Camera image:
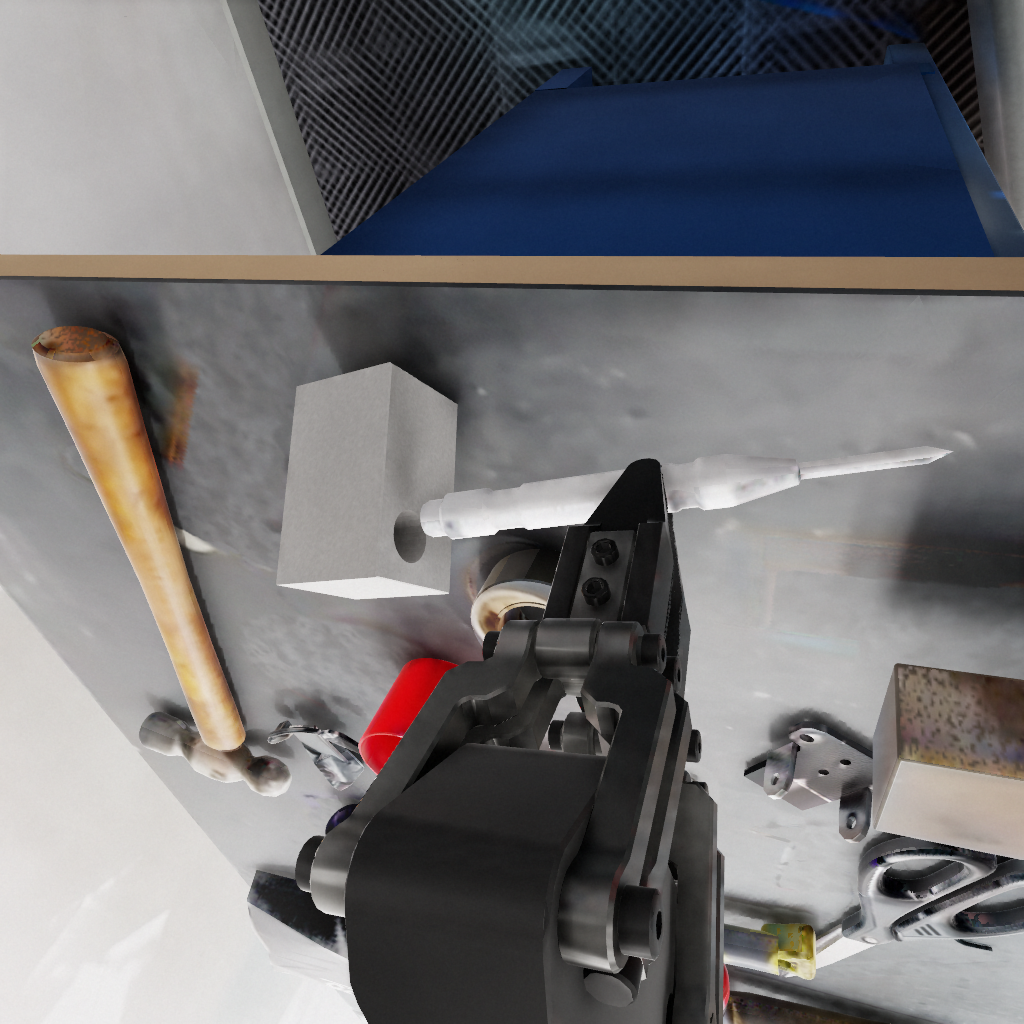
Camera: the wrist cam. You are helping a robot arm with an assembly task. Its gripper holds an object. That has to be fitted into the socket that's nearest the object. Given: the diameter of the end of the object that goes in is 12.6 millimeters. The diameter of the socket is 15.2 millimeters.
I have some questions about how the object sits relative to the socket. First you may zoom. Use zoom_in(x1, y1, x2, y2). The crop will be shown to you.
zoom_in(330, 420, 630, 720)
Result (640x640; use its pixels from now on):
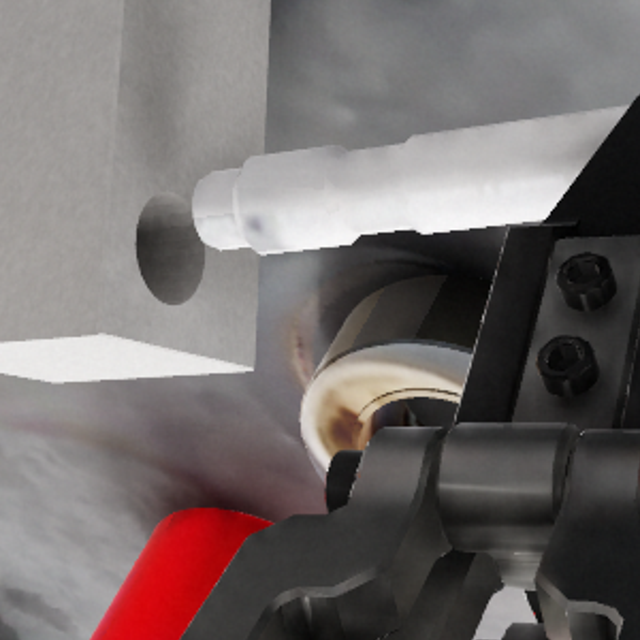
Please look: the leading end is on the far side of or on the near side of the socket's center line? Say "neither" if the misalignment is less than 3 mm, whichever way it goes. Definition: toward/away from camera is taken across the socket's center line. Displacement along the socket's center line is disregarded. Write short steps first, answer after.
Leading end at [205, 212], socket at [171, 248]
Gap along the axis ≈ 7.6 mm
Pushed straight in, it lands at [158, 218]
Its miss has a component of 9.1 px to the near side
Scale that way ≈ 4.64 px/mm
Offset = 9.1 / 4.64 = 2.0 mm
Final answer: neither
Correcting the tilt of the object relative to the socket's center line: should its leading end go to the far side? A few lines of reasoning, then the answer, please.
Leading end at [205, 212]
30 mm back along its center line: [423, 184]
If it were straight, that would be at [407, 187]
The difference has a component of 19.9 px to the far side
At about 3.86 px/mm, that's 19.9 / 3.86 = 5.2 mm
Its rear end leans asin(5.2 / 30) = 10° that way, so its leading end points to the near side
Final answer: Yes
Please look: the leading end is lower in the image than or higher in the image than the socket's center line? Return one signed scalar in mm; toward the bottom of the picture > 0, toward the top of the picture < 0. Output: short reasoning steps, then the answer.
Leading end at [205, 212], socket at [171, 248]
Gap along the axis ≈ 7.6 mm
Pushed straight in, it lands at [158, 218]
Its miss has a component of 31.4 px toward the top of the picture
Scale that way ≈ 7.54 px/mm
Offset = 31.4 / 7.54 = 4.2 mm
Final answer: -4.2
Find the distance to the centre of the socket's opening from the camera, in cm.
20.6 cm
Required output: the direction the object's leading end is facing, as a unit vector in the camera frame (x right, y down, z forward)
[-0.94, 0.12, 0.33]
